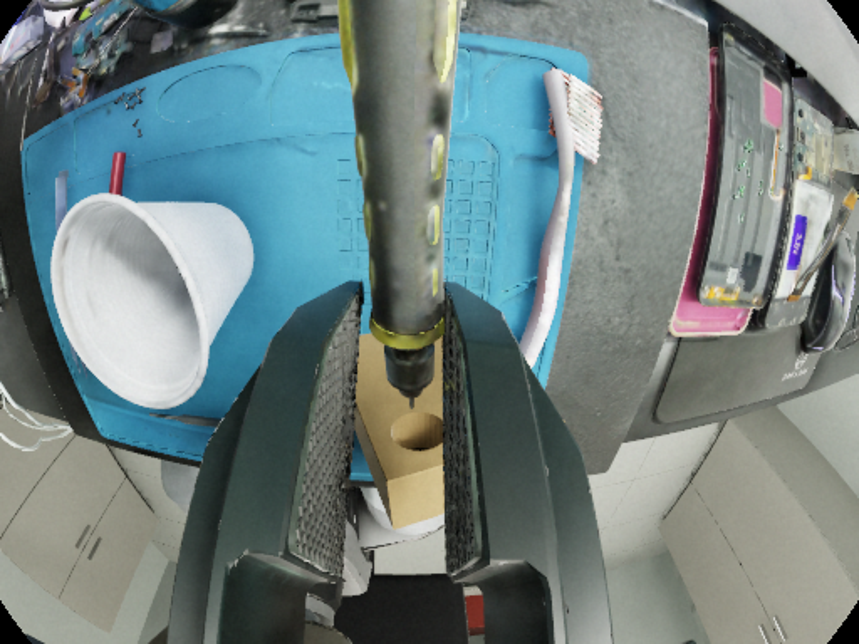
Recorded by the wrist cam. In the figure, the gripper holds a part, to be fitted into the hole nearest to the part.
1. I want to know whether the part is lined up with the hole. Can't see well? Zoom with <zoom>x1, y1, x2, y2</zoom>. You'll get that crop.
<zoom>270, 220, 540, 490</zoom>
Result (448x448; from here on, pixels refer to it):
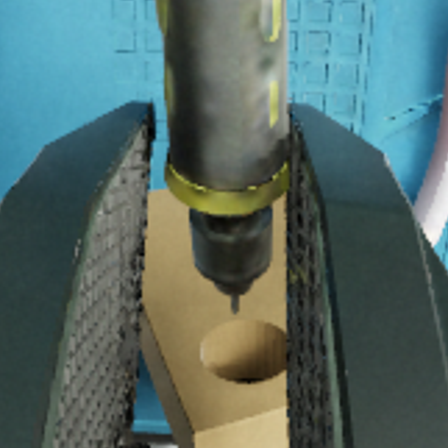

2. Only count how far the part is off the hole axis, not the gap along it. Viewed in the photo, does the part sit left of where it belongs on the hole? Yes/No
Yes

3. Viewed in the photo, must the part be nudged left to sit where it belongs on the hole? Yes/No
No

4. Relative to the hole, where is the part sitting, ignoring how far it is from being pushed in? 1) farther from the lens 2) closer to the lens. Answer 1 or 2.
2

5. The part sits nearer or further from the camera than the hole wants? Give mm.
Nearer, 2.8 mm.

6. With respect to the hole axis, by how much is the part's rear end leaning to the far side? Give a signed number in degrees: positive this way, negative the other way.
-14

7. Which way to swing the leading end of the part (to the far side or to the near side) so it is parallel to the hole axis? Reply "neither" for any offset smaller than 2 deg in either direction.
near side

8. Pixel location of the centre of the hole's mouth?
(247, 349)

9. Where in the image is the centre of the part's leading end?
(235, 312)

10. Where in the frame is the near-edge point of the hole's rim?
(248, 383)

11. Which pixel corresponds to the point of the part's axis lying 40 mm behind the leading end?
(225, 77)

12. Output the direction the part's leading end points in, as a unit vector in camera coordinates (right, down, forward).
[-0.01, 0.77, 0.64]

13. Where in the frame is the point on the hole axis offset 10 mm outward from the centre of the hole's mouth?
(246, 302)

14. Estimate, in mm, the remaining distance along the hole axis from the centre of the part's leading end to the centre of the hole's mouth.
10.4 mm

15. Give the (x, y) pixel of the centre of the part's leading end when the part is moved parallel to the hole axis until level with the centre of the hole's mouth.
(237, 361)

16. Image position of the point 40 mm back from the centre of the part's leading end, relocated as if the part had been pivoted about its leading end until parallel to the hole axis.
(228, 45)
